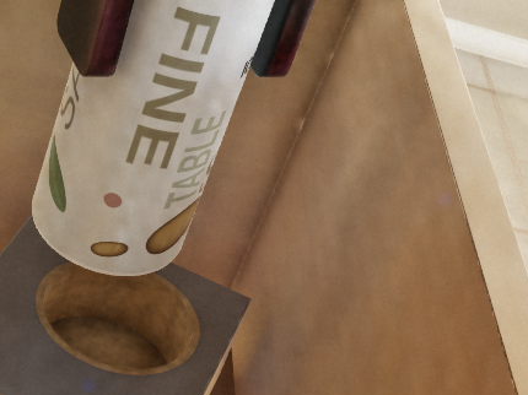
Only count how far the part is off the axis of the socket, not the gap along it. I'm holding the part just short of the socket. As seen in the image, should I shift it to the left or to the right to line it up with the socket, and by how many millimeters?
To the right, 10.7 mm
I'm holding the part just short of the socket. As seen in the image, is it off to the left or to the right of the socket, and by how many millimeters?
To the left, 10.7 mm
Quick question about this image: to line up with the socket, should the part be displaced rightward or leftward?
It should be displaced rightward.
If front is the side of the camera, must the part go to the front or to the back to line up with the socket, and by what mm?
To the front, 4.9 mm.
